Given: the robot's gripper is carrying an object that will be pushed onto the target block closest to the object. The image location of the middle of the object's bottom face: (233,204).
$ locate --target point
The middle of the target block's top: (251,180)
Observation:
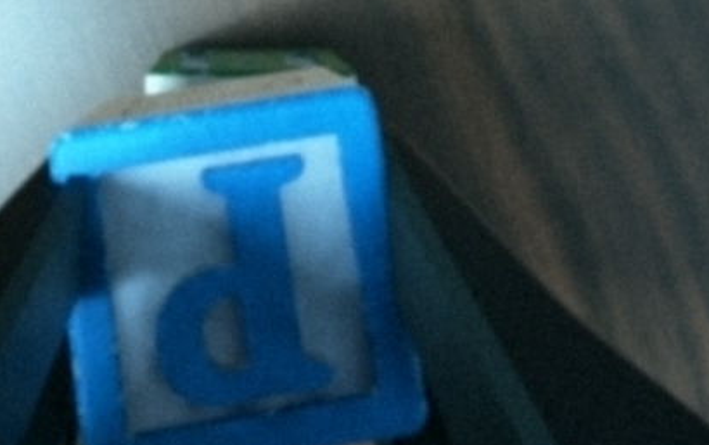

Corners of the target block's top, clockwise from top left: (145,70), (356,69), (359,293), (142,294)
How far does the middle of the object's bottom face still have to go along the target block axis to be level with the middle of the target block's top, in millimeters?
Unclear from nearly end-on: probably 3 to 17 mm. A side view would settle it.
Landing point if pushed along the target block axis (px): (232,180)
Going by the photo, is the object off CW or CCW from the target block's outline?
It's off 9° CCW.
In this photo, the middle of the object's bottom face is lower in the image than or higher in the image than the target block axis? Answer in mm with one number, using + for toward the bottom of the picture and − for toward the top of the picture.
-0.1
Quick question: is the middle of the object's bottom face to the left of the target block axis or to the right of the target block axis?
Left
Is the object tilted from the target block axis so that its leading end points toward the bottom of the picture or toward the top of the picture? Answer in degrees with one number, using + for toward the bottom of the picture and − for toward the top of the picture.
4
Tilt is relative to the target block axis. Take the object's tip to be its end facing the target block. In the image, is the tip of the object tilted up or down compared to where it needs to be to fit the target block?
down
